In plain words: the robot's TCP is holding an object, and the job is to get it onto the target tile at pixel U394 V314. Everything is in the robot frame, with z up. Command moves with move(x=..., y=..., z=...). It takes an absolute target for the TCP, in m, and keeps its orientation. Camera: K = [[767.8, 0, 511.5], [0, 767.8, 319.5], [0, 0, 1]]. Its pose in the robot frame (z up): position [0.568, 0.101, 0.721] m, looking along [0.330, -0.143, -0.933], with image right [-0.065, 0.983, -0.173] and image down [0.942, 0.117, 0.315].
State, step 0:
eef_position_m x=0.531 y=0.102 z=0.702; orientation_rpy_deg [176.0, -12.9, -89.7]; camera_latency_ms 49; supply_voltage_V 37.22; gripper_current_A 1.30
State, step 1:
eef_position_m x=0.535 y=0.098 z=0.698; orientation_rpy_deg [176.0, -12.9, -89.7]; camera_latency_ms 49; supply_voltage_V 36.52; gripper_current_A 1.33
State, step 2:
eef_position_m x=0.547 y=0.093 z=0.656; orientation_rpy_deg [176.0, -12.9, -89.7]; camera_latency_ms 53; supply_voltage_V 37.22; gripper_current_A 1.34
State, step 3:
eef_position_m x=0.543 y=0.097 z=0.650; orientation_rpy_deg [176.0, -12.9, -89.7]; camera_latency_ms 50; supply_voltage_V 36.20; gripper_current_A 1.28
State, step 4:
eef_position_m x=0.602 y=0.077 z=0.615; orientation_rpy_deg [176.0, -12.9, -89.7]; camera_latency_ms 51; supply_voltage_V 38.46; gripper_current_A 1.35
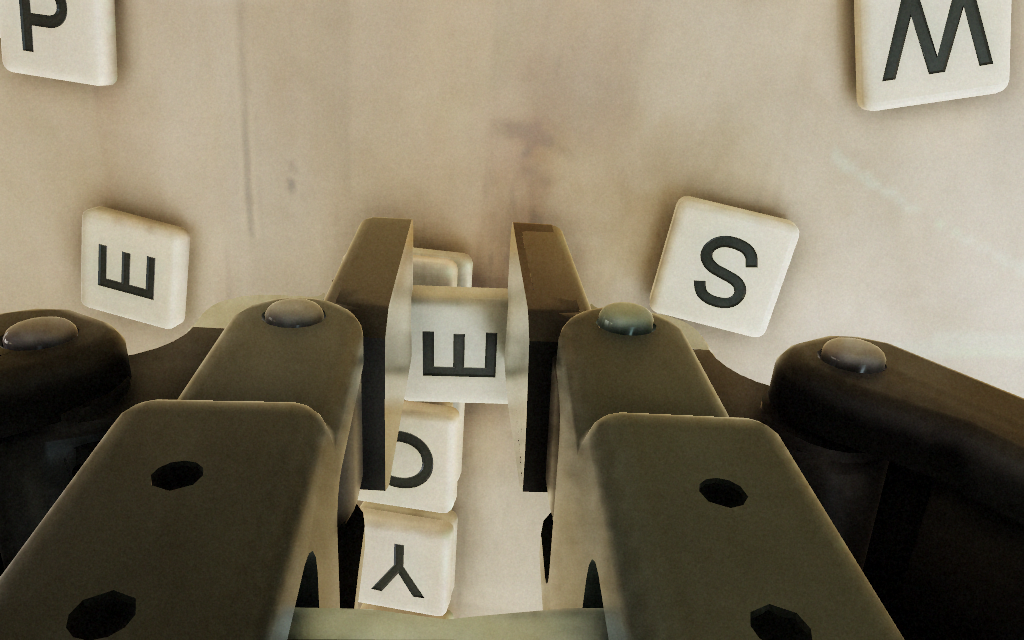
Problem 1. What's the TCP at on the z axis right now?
0.615 m

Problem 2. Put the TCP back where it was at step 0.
move(x=0.531, y=0.102, z=0.702)

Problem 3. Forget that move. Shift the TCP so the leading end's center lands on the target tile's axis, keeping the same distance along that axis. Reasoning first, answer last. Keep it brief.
Now at x=0.602 y=0.077 z=0.615
Move by x=-0.001 y=-0.013 z=0.000
x: 0.602 - 0.001 = 0.601
y: 0.077 - 0.013 = 0.064
z: 0.615 + 0.000 = 0.615
Final answer: move(x=0.601, y=0.064, z=0.615)
